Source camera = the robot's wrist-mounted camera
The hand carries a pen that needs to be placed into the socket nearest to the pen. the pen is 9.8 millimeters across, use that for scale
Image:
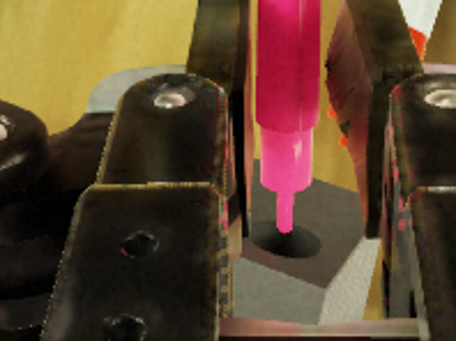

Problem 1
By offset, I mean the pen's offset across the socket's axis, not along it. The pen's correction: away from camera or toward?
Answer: Away from the camera.
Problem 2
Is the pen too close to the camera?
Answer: Yes.
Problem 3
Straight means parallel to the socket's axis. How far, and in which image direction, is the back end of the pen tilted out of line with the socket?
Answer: 9.7° to the left
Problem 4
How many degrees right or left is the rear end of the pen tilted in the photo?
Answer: 9.7° left.
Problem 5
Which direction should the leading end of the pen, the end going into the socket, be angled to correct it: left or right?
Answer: left
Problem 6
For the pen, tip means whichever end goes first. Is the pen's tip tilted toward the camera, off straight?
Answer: No.
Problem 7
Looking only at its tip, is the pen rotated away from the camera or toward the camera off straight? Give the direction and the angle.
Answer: Away from the camera, 7.9°
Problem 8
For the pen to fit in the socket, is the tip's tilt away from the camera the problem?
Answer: Yes
